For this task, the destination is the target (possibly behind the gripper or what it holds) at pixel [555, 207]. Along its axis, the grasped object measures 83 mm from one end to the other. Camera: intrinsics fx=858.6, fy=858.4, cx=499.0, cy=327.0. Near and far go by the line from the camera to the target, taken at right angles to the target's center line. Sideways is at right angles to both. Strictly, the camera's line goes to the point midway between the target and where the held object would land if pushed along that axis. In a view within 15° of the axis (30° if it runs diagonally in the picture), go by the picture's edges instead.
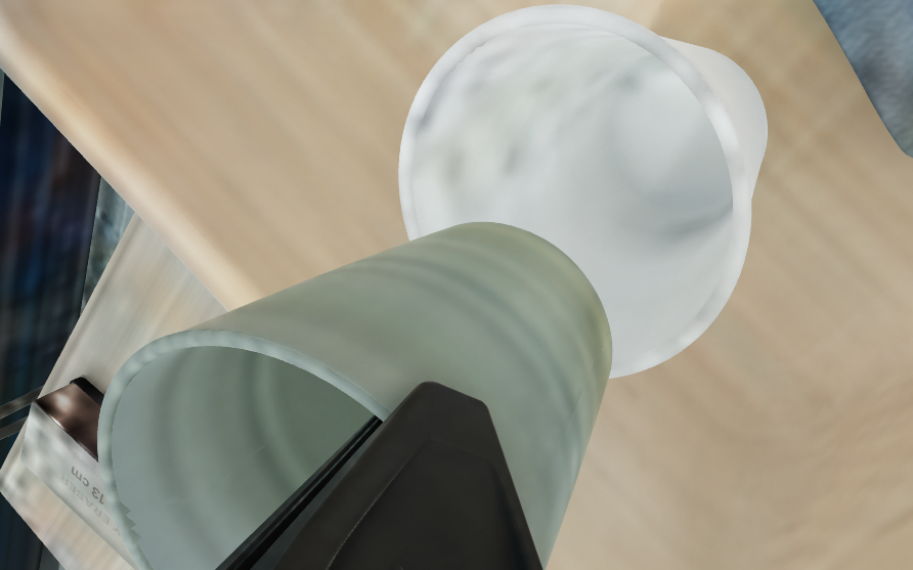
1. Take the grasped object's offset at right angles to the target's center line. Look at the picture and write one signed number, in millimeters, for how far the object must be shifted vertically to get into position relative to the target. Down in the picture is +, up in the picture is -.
-16.8 mm

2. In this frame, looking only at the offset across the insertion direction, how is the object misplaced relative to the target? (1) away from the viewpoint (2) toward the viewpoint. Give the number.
1

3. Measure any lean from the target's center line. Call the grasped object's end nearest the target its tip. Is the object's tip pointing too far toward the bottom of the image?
No

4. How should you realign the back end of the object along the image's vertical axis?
Tilt it up
